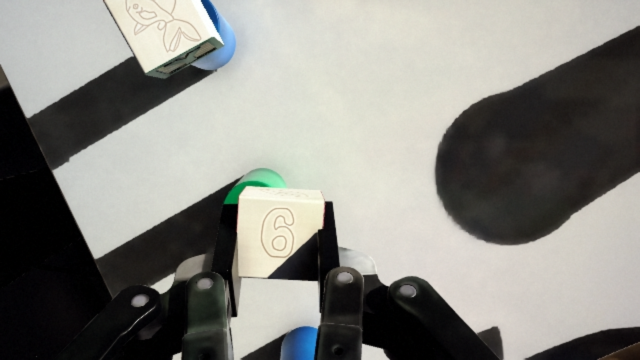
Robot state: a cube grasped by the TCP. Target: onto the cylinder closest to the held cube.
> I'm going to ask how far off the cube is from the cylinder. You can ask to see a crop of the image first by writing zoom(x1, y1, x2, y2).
zoom(140, 100, 370, 330)
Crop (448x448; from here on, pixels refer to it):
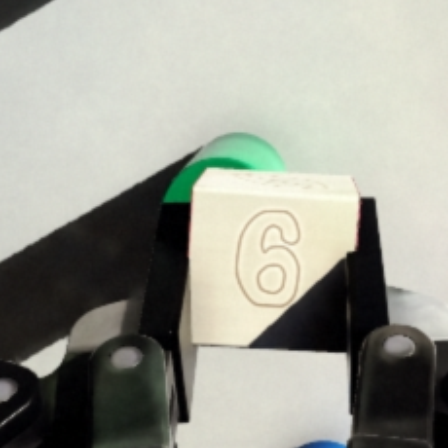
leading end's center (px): (275, 240)
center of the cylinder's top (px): (219, 220)
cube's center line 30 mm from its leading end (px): (270, 272)
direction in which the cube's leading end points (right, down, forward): [-0.05, -0.11, 0.99]
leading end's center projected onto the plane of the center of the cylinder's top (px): (278, 219)
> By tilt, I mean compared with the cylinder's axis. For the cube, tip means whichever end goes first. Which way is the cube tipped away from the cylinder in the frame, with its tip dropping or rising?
dropping
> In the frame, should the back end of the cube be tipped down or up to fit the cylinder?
down
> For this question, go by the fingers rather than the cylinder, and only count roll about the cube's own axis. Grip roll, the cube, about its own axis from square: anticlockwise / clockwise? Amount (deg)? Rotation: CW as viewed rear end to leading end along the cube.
clockwise, 5 deg
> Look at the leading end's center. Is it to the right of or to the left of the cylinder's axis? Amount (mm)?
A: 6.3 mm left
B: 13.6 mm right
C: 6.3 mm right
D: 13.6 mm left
B
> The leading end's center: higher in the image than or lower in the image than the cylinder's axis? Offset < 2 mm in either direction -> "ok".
ok
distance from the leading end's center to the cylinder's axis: 13.6 mm
